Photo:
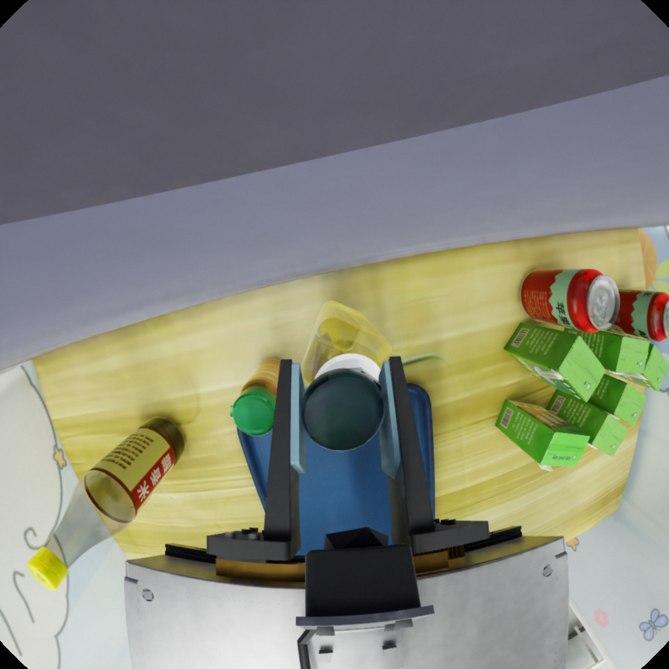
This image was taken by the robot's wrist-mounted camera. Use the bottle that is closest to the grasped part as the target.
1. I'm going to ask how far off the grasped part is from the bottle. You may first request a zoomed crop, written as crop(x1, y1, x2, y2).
crop(260, 320, 390, 450)
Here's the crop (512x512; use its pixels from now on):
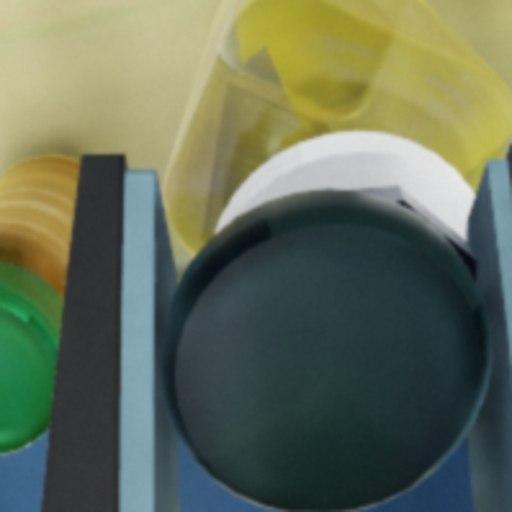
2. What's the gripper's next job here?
Tilt the grasped part's tail end 5° farther from the camera, pivoting on its leading end. Shift the grasped part 4 mm right. Then guide it straight on.
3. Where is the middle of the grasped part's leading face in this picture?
x=323, y=344
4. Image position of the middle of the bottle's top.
x=361, y=320
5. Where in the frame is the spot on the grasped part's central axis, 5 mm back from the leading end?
x=326, y=359
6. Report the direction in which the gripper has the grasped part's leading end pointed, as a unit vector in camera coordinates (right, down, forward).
[-0.03, -0.08, 1.00]
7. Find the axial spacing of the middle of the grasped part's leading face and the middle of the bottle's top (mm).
4 mm
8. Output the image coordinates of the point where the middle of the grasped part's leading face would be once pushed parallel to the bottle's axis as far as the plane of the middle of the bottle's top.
x=321, y=328
